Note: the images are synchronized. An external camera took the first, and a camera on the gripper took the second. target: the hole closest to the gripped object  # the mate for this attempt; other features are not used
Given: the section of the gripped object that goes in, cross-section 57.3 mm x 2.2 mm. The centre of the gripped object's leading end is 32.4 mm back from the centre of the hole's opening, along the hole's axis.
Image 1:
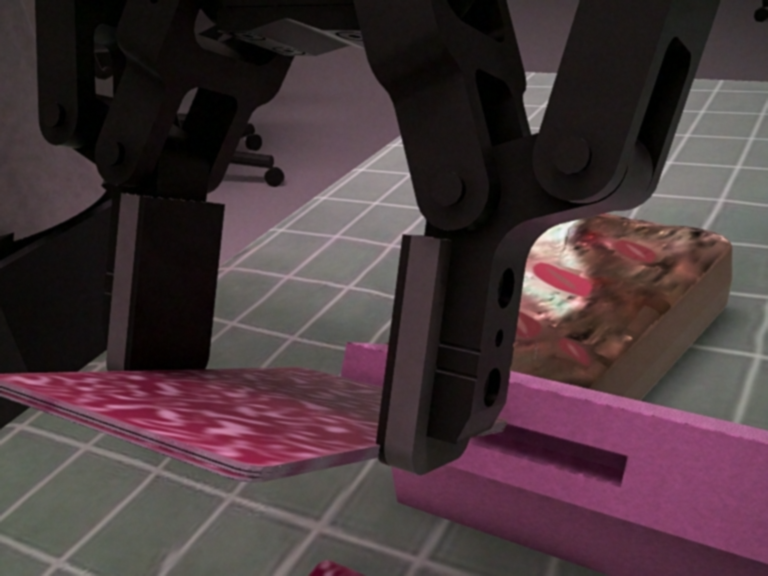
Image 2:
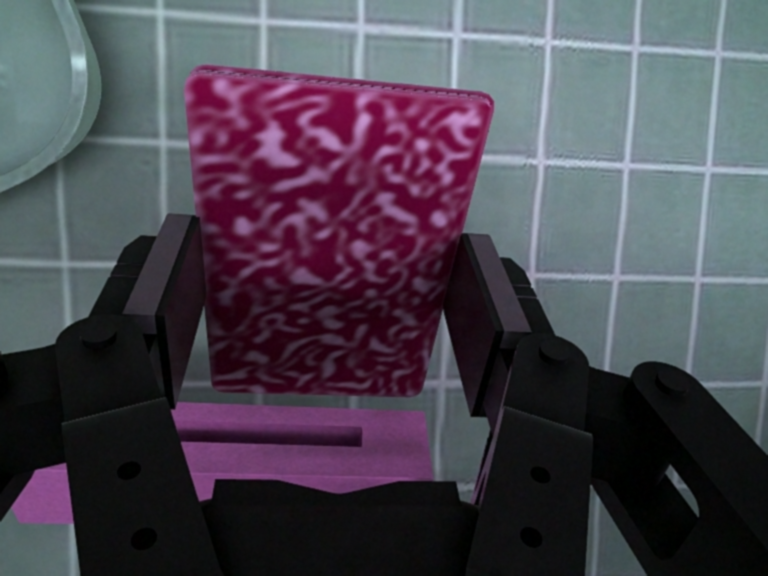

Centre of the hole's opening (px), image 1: [504, 438]
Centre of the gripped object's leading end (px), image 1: [398, 396]
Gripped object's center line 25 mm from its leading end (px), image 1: [340, 401]
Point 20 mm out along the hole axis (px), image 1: [472, 444]
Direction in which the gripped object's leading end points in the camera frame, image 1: [0.50, 0.07, 0.86]
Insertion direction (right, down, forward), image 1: [0.51, 0.09, 0.86]
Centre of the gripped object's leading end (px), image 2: [318, 392]
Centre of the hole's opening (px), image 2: [264, 433]
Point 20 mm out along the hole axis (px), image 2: [265, 394]
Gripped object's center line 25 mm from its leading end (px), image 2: [324, 328]
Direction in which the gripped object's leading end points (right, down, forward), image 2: [-0.13, 0.75, 0.64]
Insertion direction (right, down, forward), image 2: [-0.14, 0.74, 0.66]
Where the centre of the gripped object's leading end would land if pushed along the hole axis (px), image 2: [311, 458]
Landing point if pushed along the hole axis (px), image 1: [457, 392]

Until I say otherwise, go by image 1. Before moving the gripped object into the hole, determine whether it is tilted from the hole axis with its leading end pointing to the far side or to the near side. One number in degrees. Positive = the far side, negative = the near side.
0

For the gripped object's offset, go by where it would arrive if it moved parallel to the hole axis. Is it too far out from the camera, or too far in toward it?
Too far out from the camera, 11.5 mm.

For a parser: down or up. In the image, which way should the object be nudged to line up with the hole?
down

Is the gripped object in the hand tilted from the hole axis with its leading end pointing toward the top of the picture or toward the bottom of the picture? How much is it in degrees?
1° up

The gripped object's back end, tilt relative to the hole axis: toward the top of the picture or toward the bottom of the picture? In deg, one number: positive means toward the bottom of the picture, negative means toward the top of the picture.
1

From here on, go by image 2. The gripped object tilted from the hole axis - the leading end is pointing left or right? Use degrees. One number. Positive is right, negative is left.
1

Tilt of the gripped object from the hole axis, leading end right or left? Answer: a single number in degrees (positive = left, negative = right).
-1
